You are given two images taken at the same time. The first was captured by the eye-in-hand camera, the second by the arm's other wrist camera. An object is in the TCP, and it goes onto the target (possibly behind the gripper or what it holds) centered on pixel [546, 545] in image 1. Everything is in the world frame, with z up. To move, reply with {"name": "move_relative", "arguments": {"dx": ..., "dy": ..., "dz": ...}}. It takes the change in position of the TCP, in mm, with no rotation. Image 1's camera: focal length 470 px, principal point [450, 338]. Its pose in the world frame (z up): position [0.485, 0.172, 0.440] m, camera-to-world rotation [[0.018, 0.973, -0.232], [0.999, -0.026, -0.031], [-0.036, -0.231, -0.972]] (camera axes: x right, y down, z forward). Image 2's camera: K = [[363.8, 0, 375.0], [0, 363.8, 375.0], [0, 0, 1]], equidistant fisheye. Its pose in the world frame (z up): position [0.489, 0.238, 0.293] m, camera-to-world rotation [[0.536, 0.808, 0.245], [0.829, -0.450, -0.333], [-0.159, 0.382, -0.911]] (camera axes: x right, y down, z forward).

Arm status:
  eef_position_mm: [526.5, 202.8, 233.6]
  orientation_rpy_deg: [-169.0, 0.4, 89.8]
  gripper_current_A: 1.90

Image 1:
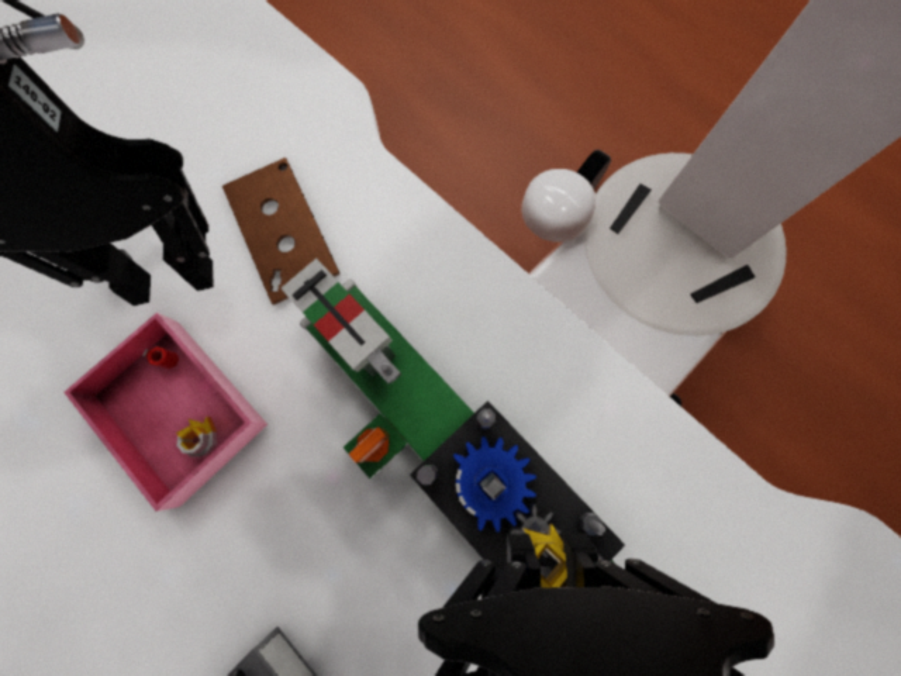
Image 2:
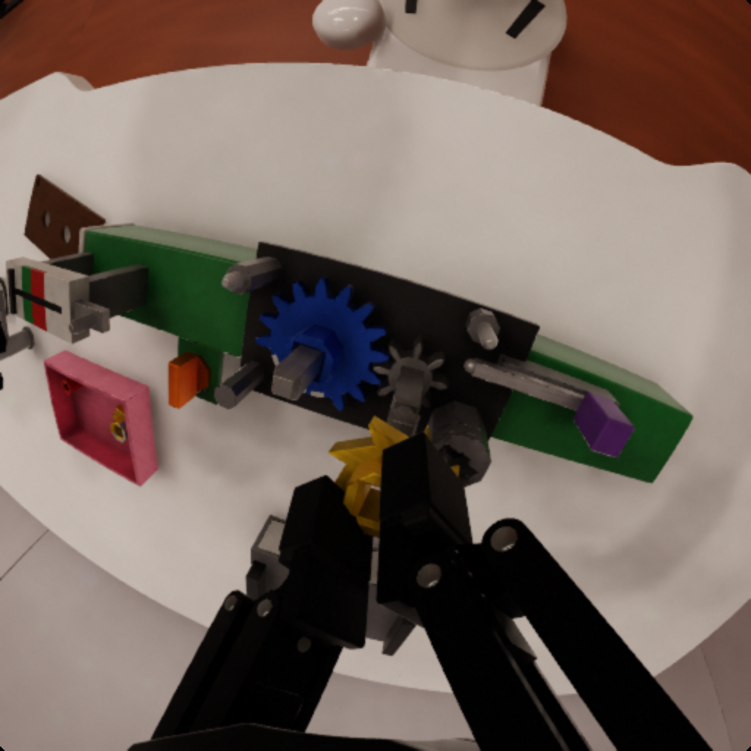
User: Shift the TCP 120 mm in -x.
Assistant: {"name": "move_relative", "arguments": {"dx": -120.0, "dy": 0.0, "dz": 0.0}}
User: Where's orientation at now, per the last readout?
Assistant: [-169.0, 0.4, 89.8]
